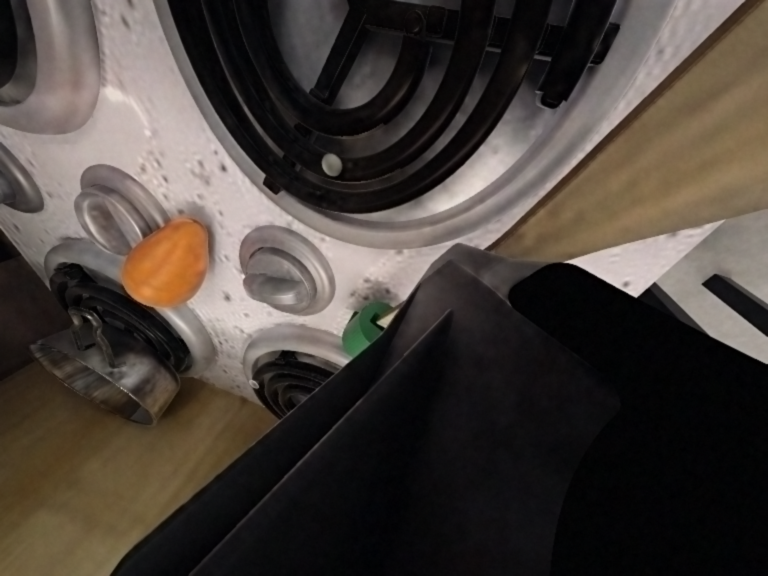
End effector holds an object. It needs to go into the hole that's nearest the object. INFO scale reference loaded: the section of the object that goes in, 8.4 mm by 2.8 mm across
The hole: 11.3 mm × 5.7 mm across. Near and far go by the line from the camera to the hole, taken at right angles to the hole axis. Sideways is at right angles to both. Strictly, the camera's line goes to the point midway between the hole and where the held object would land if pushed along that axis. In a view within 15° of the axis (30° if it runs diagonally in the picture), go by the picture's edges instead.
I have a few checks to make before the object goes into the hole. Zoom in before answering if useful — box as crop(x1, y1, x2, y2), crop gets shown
crop(340, 280, 440, 380)
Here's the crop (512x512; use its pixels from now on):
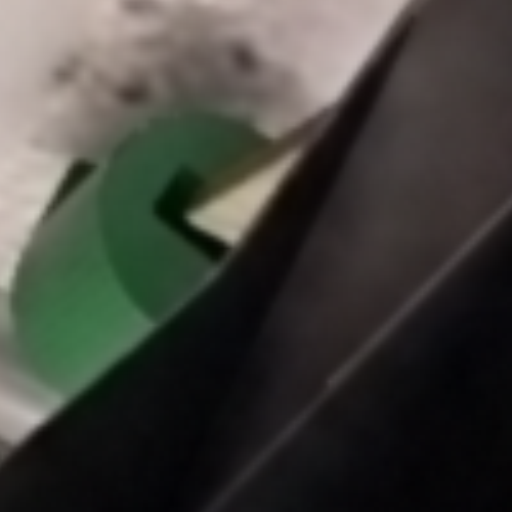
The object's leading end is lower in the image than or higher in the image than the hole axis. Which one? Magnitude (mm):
0 mm
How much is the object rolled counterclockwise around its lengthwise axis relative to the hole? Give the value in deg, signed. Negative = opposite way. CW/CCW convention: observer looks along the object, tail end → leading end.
10
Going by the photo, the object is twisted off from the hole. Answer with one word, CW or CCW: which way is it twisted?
CCW
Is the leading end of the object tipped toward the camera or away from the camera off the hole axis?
away
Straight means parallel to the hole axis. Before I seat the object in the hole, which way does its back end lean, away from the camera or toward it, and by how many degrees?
Toward the camera, by 8 degrees.
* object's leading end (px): [228, 225]
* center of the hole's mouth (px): [217, 227]
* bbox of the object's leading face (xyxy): [182, 189, 272, 261]
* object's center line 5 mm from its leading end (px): [250, 213]
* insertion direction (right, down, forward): [-0.43, 0.43, 0.79]
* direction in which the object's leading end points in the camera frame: [-0.37, 0.32, 0.87]
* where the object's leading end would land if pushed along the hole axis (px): [221, 230]
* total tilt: 8 degrees
